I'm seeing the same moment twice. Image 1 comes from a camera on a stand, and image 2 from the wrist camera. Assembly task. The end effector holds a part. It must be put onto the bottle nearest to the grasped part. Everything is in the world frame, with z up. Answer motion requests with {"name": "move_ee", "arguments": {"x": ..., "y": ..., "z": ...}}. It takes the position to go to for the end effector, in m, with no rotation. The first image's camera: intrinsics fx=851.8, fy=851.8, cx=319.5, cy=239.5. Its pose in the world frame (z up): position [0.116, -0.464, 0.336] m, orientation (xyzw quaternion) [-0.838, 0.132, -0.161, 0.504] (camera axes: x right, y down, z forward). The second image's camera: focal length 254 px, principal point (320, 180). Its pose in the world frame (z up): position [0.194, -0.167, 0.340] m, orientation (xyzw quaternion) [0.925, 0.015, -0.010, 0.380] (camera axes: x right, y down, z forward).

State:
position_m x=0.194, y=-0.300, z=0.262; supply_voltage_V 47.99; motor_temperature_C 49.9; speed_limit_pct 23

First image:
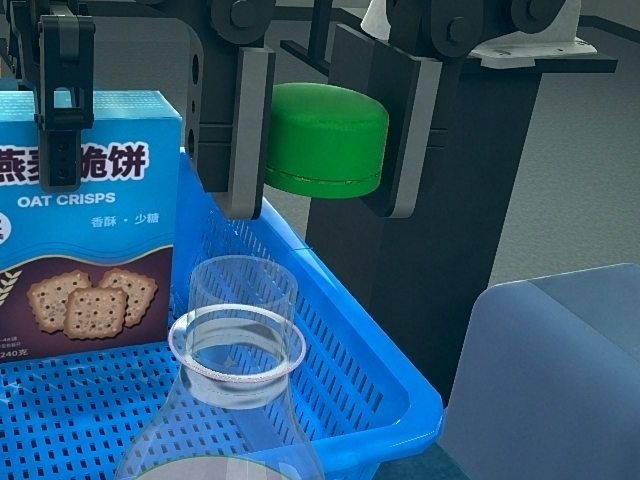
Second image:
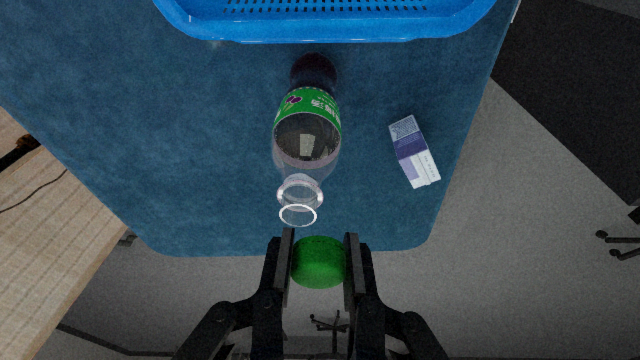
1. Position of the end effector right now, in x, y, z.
x=0.194, y=-0.300, z=0.262
